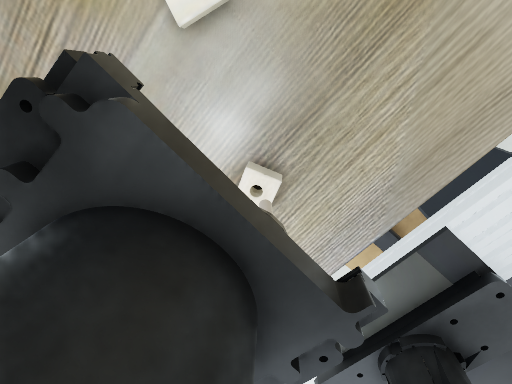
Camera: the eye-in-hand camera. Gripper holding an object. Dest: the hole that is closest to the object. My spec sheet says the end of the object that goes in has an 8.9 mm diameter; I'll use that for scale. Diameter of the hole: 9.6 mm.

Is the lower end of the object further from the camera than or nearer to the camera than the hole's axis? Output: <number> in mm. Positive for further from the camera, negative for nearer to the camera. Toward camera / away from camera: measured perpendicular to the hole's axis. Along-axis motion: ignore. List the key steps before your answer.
Leading end at (265, 204), hole at (256, 191)
Gap along the axis ≈ 23.9 mm
Pushed straight in, it lands at (268, 191)
Its miss has a component of 3.2 px nearer to the camera
Scale that way ≈ 1.22 px/mm
Offset = 3.2 / 1.22 = 2.6 mm
So: -2.6
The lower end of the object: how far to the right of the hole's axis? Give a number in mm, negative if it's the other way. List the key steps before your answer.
Leading end at (265, 204), hole at (256, 191)
Gap along the axis ≈ 23.9 mm
Pushed straight in, it lands at (268, 191)
Its miss has a component of 11.5 px to the right
Scale that way ≈ 1.33 px/mm
Offset = 11.5 / 1.33 = 8.6 mm
So: +8.6
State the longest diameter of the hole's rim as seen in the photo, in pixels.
13
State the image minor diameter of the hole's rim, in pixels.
12
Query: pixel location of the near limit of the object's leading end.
(266, 199)
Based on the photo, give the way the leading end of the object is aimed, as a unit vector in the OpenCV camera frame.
[0.01, -0.44, 0.90]
